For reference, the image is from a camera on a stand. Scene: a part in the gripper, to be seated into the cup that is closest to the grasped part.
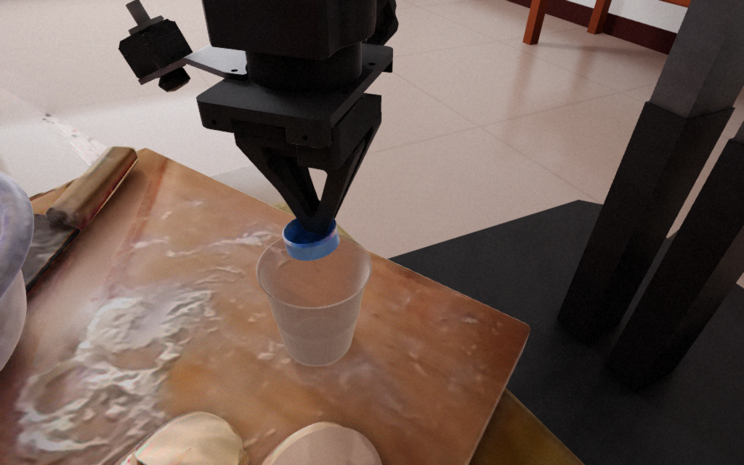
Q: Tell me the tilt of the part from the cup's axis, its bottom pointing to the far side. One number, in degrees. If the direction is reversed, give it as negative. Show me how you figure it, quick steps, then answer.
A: If it were straight, the part would be seen about 50° from end-on
It's seen about 55° from end-on
Its top leans 55 - 50 = 5° to the far side, so its bottom points to the near side
Final answer: -5
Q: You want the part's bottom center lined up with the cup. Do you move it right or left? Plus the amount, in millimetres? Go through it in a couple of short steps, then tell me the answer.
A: Bottom at [313, 244], cup at [314, 265]
Gap along the axis ≈ 17.9 mm
Pushed straight in, it lands at [314, 265]
Its miss has a component of 0.1 px left
Scale that way ≈ 1.56 px/mm
Offset = 0.1 / 1.56 = 0.1 mm
Final answer: Right, 0.1 mm
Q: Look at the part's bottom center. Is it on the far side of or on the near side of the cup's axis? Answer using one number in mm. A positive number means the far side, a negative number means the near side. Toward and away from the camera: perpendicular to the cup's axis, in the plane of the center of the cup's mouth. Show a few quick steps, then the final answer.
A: Bottom at [313, 244], cup at [314, 265]
Gap along the axis ≈ 17.9 mm
Pushed straight in, it lands at [314, 265]
Its miss has a component of 0.5 px to the near side
Scale that way ≈ 1.05 px/mm
Offset = 0.5 / 1.05 = 0.5 mm
Final answer: -0.5
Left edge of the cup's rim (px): [257, 268]
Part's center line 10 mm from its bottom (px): [310, 231]
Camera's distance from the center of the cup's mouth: 31.2 cm
